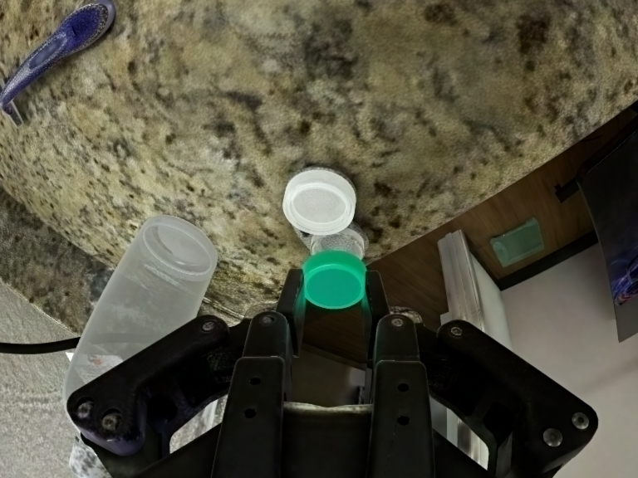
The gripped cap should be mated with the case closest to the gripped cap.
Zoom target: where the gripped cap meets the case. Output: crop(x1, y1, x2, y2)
crop(270, 200, 390, 320)
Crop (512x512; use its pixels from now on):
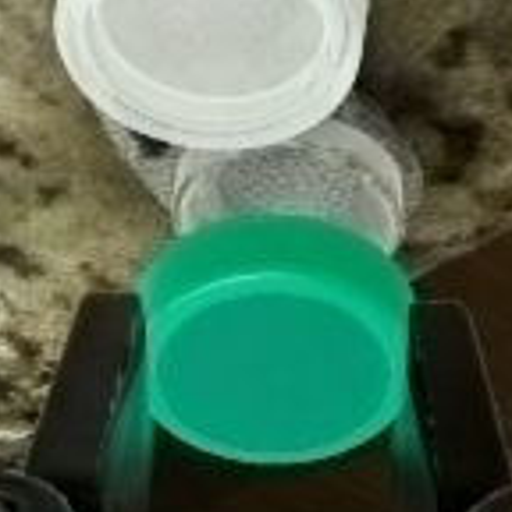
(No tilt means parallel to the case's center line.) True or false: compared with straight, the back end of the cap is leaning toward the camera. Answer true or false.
true
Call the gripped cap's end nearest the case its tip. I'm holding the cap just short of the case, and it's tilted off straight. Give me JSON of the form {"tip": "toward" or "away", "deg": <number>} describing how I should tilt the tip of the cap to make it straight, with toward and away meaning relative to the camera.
{"tip": "toward", "deg": 12.3}
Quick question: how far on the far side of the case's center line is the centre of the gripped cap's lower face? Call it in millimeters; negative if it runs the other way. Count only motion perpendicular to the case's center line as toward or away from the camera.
-1.7
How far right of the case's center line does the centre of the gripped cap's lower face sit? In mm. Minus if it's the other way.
-0.2
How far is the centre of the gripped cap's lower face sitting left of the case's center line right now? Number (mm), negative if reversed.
0.2
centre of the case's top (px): [285, 225]
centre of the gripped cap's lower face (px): [274, 322]
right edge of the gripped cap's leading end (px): [415, 329]
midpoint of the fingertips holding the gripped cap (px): [273, 369]
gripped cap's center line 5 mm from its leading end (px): [273, 354]
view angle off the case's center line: 51.5 degrees
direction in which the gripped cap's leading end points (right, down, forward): [0.06, -0.59, 0.80]
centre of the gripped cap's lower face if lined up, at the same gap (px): [275, 330]
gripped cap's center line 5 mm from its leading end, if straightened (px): [270, 360]
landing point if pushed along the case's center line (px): [284, 216]
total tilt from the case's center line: 12.7 degrees
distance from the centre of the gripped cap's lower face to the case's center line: 1.7 mm
